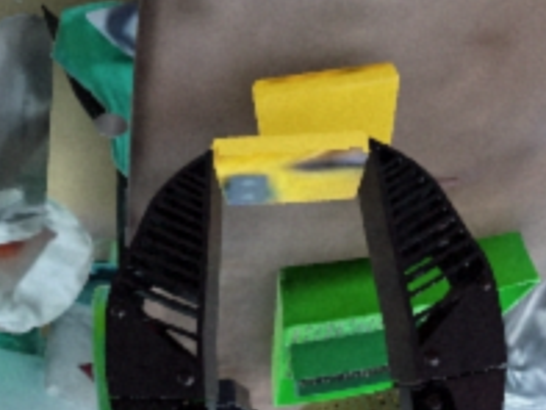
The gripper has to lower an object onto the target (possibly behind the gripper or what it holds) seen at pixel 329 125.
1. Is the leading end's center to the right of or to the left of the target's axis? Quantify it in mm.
left, 13.0 mm
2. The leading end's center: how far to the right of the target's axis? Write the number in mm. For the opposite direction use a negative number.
-13.0
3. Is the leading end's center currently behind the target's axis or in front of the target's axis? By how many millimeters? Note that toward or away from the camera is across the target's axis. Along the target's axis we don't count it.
behind, 2.6 mm
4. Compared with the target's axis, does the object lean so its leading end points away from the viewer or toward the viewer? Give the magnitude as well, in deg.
toward, 9°
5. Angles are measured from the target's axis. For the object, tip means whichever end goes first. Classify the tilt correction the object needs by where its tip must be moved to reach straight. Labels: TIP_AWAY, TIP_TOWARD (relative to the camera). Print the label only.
TIP_AWAY
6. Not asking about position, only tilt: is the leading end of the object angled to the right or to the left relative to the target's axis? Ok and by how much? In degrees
right, 6°
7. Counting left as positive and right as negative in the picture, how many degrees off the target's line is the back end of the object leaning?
6°
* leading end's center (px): (289, 160)
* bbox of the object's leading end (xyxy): [211, 127, 367, 186]
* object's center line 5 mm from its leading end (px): (290, 176)
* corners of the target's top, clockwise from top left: (253, 97), (401, 76), (391, 148), (265, 167)
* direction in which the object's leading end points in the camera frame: [-0.06, -0.82, 0.57]
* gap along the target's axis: 7.3 mm
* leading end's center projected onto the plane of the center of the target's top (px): (286, 140)
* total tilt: 11°
